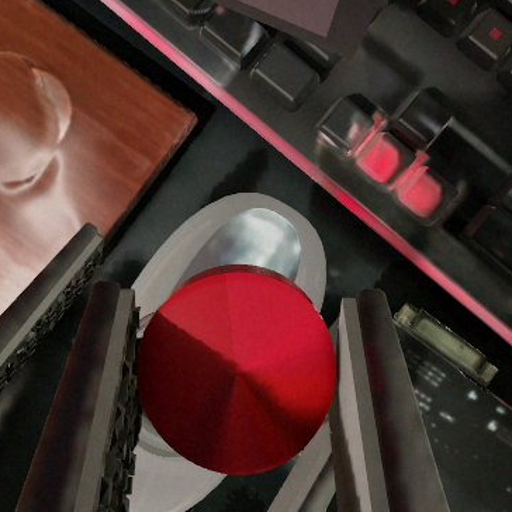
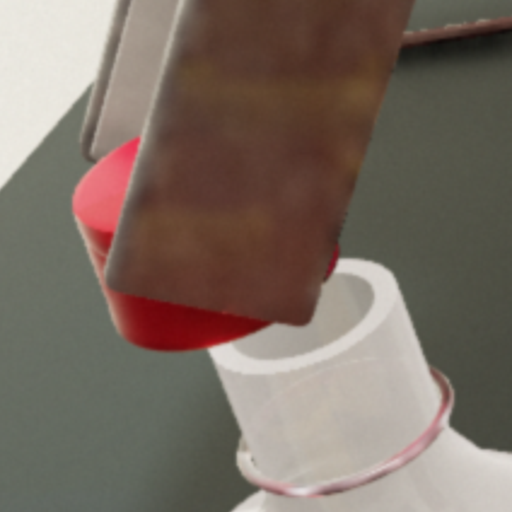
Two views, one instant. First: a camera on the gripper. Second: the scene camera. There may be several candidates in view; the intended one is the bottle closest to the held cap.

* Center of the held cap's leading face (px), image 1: (237,355)
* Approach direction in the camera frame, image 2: [0.35, 0.80, 0.49]
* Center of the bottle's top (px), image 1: (172,400)
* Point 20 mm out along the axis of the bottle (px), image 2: (250,182)
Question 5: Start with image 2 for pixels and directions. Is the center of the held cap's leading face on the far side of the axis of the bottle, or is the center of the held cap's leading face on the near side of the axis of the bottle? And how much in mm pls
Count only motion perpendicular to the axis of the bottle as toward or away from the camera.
11.1 mm to the far side
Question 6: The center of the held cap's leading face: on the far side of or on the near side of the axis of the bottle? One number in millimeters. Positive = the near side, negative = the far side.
-11.1
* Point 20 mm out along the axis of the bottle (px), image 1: (159,424)
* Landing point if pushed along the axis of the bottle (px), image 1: (238,354)
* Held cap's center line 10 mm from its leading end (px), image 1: (237,365)
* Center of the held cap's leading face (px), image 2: (226,284)
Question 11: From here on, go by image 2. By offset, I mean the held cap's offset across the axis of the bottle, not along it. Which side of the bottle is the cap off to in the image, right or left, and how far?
Left, 7.5 mm
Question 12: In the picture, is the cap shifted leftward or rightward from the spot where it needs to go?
It's shifted leftward.
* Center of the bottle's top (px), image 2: (302,315)
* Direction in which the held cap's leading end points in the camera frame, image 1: [-0.01, 0.03, 1.00]
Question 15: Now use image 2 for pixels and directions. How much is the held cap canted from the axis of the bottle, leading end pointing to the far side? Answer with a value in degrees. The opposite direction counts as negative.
-1
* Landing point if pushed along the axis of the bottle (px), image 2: (231,298)
